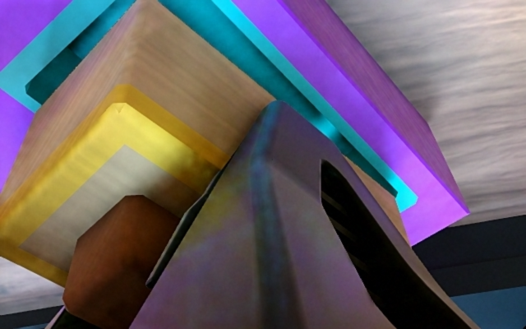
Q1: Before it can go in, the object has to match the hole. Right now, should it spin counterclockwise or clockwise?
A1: clockwise
